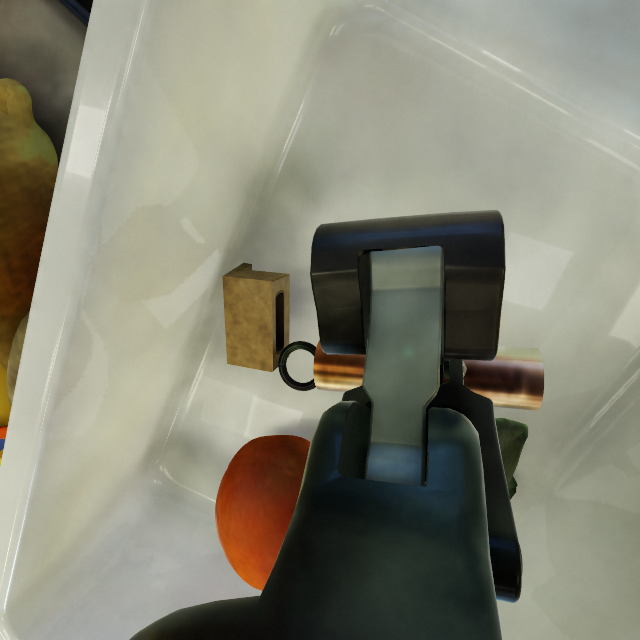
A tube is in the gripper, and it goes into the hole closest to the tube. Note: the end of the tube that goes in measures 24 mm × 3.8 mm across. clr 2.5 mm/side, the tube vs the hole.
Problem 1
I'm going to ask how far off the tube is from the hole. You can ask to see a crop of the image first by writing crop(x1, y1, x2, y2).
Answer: crop(190, 240, 400, 450)
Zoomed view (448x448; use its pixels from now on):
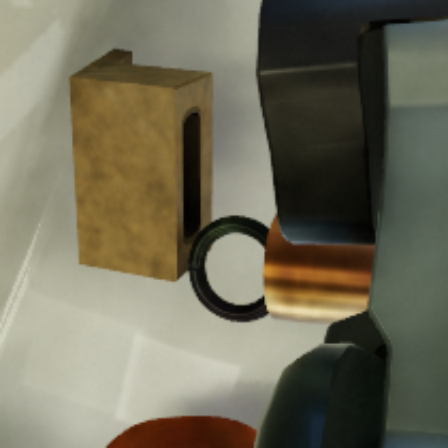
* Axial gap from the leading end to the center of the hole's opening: 0.9 mm
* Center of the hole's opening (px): (191, 176)
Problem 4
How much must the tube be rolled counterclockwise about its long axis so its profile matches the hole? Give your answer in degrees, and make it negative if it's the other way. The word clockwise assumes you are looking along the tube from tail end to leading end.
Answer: 11
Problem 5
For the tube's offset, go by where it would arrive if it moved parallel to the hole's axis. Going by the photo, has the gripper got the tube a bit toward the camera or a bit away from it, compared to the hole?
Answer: A bit away from the camera, 4.4 mm.
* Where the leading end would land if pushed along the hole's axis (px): (184, 264)
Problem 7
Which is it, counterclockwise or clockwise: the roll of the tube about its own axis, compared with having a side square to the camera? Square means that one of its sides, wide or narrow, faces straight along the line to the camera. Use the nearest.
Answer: Counterclockwise
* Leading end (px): (188, 265)
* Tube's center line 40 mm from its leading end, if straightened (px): (361, 296)
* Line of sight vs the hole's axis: 66°
